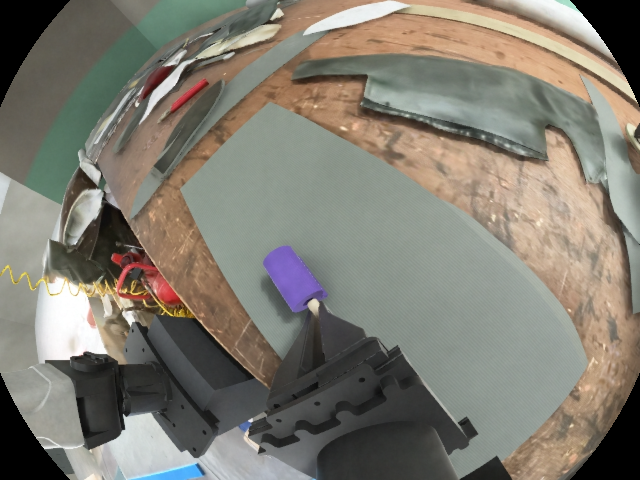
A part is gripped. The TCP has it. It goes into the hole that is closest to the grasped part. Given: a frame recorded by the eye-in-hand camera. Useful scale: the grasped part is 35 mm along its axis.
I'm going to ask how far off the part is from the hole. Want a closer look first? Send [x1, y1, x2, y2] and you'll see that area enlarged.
[260, 230, 360, 330]
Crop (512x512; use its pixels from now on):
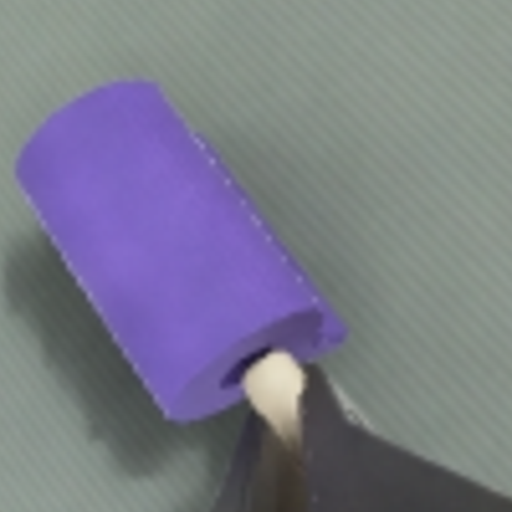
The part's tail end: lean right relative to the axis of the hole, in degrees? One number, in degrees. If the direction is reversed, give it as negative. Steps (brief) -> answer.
Leading end at (260, 363)
10 mm back along its center line: (300, 419)
If it were straight, that would be at (301, 419)
The difference has a component of 1.1 px left
At about 7.2 px/mm, that's 1.1 / 7.2 = 0.2 mm
Its tail end leans asin(0.2 / 10) = 1° that way, so its leading end points right
Answer: -1
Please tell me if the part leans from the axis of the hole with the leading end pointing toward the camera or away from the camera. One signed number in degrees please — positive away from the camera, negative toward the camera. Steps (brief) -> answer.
If it were straight, the part would be seen about 75° from end-on
It's seen about 75° from end-on
Its tail end leans 75 - 75 = 0°
Answer: 0
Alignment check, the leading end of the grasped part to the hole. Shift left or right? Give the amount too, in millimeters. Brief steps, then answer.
Leading end at (260, 363), hole at (247, 367)
Gap along the axis ≈ 0.6 mm
Pushed straight in, it lands at (258, 359)
Its miss has a component of 12.9 px right
Scale that way ≈ 7.06 px/mm
Offset = 12.9 / 7.06 = 1.8 mm
Answer: 1.8 mm left
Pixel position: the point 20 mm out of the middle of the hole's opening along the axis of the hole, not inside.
(329, 480)
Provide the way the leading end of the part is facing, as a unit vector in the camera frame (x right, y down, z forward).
[-0.56, -0.71, 0.43]
